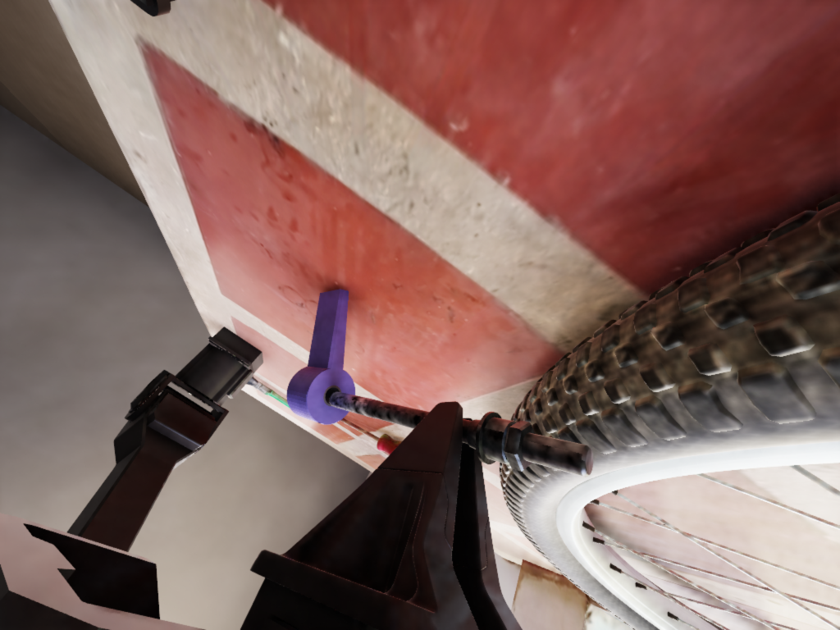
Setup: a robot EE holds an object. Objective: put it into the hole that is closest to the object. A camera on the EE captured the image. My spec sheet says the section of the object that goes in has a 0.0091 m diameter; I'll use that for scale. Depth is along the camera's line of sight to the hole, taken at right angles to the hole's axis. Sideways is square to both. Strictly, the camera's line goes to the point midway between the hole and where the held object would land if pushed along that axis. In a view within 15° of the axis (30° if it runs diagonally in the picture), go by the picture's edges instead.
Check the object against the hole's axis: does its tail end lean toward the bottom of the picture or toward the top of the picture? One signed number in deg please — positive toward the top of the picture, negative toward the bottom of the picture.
0
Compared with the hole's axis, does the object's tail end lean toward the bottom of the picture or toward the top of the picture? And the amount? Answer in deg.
0°
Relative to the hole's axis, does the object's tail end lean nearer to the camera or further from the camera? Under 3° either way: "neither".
neither
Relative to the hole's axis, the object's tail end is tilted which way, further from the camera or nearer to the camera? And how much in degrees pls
0°
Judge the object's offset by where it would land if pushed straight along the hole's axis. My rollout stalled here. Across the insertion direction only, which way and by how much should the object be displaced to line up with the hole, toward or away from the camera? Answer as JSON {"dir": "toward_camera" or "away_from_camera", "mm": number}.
{"dir": "toward_camera", "mm": 2}
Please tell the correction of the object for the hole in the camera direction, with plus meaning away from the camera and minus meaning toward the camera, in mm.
-2 mm
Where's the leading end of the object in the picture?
[335, 399]
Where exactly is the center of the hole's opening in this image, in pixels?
[332, 395]
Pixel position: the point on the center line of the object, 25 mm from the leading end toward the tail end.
[359, 405]
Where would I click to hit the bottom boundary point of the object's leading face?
[332, 406]
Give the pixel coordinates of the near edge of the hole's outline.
[325, 394]
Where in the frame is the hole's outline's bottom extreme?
[330, 404]
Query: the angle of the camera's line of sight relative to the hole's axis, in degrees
33°
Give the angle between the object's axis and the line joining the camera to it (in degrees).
33°
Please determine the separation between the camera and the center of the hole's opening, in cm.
20.7 cm
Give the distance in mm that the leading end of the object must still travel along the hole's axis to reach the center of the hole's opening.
1 mm
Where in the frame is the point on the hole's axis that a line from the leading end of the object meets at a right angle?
[333, 396]
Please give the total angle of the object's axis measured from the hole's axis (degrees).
1°
